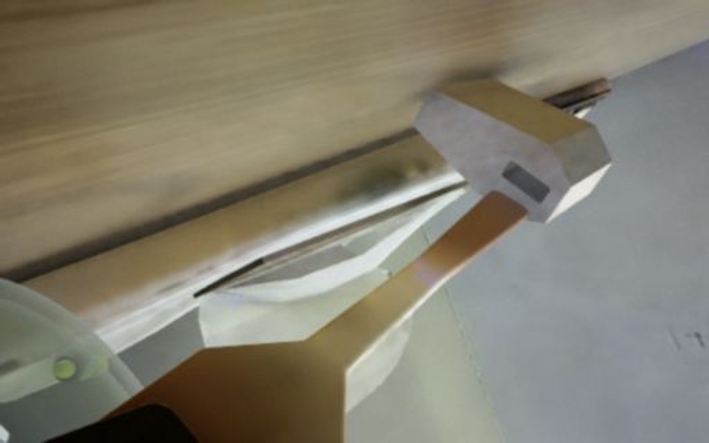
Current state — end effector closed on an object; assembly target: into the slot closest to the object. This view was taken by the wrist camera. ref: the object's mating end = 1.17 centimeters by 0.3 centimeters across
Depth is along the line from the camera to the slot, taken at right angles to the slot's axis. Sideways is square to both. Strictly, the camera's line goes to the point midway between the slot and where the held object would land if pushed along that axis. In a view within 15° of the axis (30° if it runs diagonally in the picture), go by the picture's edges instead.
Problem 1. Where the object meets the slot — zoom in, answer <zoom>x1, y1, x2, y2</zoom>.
<zoom>410, 100, 580, 270</zoom>
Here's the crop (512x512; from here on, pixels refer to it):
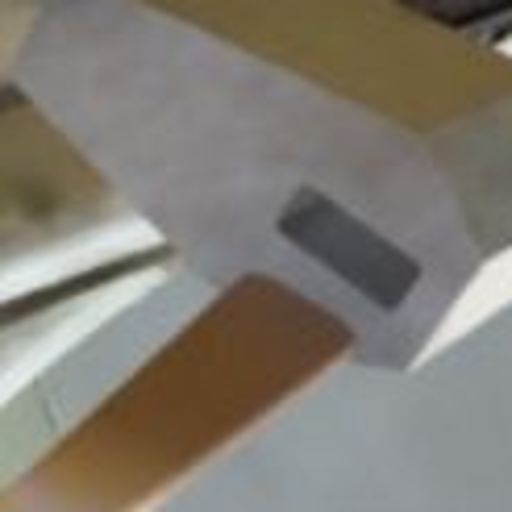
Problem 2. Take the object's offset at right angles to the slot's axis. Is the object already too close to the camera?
Yes
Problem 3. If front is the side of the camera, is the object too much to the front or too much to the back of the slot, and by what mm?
Too much to the front, 0.9 mm.
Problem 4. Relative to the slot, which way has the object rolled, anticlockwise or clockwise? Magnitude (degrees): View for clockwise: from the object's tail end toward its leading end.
4 deg anticlockwise
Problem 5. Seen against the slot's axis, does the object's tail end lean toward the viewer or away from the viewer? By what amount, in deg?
3 deg toward
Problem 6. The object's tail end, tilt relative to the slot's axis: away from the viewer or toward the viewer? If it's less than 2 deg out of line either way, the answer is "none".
Toward
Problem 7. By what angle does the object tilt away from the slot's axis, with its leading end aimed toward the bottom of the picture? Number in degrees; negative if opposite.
-4
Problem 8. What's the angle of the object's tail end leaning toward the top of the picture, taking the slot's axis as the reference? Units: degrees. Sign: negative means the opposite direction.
-4
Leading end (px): (302, 311)
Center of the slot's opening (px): (347, 247)
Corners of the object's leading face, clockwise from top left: (258, 264), (364, 329), (347, 357), (242, 292)
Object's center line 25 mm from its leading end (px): (217, 382)
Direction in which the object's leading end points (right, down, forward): [0.44, -0.25, 0.86]
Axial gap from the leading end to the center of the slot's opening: 18.4 mm
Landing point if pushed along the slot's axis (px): (371, 273)
